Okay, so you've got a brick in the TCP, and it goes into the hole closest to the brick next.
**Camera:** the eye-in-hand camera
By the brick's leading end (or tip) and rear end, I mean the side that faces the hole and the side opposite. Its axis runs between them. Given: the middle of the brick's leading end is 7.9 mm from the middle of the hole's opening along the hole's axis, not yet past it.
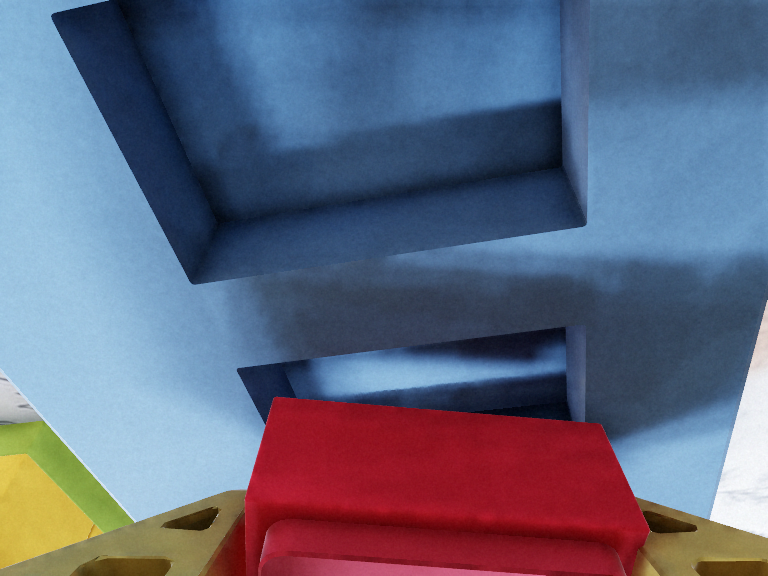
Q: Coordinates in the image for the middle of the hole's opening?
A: (422, 421)
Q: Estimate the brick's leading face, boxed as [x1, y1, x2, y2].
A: [272, 395, 602, 569]
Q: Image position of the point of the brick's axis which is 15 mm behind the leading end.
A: (430, 574)
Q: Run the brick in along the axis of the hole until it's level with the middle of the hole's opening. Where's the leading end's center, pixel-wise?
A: (424, 447)
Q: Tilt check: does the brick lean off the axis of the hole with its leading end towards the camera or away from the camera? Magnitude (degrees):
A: Away, 12.7°
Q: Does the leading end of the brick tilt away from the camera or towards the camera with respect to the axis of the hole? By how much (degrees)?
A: Away, 12.7°
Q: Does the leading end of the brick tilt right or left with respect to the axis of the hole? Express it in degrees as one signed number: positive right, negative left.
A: -1.2
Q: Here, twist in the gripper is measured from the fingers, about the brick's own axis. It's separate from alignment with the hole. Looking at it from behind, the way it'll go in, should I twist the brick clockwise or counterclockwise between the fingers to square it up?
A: counterclockwise
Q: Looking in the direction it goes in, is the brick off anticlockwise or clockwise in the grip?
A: clockwise
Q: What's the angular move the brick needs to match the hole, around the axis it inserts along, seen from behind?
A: 16.5 degrees counterclockwise
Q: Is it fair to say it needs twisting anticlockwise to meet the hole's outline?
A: Yes
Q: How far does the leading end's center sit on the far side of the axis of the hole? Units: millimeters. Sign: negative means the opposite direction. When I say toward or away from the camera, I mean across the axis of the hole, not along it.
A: 7
